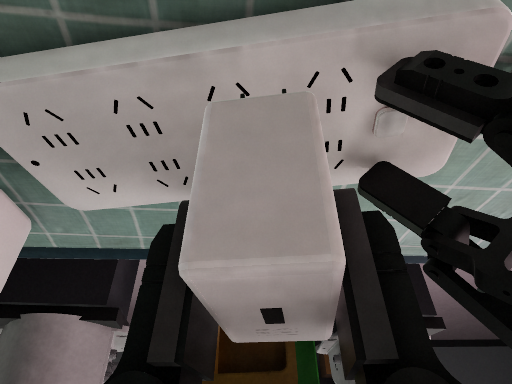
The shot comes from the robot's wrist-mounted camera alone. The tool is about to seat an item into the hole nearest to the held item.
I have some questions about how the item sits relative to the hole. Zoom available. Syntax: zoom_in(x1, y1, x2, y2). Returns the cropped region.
zoom_in(120, 74, 430, 384)
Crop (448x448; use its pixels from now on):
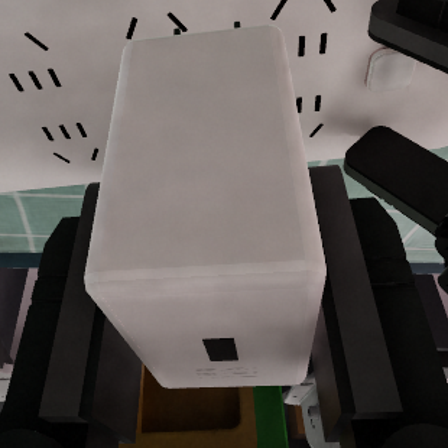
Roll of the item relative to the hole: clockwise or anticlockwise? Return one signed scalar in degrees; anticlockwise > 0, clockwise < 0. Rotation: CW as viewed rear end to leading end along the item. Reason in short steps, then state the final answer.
Across its leading end, its midline runs from (166, 277) to (290, 270)
Matched to the hole, that would run from (166, 278) to (290, 269)
So it's rolled about 1° clockwise
Final answer: -1
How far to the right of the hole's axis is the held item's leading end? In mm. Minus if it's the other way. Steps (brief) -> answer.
Leading end at (227, 273), hole at (180, 329)
Gap along the axis ≈ 28.0 mm
Pushed straight in, it lands at (237, 316)
Its miss has a component of 57.2 px to the right
Scale that way ≈ 3.71 px/mm
Offset = 57.2 / 3.71 = 15.4 mm
Final answer: 15.4
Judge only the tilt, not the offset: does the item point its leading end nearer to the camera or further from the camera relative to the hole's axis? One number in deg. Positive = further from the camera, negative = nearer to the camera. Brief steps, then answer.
Leading end at (227, 273)
30 mm back along its center line: (213, 197)
If it were straight, that would be at (211, 200)
The difference has a component of 2.7 px further from the camera
At about 4.93 px/mm, that's 2.7 / 4.93 = 0.5 mm
Its rear end leans asin(0.5 / 30) = 1° that way, so its leading end points nearer to the camera
Final answer: -1
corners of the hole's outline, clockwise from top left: (133, 253), (228, 244), (241, 428), (121, 434)
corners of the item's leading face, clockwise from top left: (170, 192), (279, 184), (305, 386), (160, 390)
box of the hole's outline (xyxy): [121, 244, 241, 434]
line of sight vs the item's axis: 26°
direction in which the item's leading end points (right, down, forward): [0.13, 0.61, 0.78]
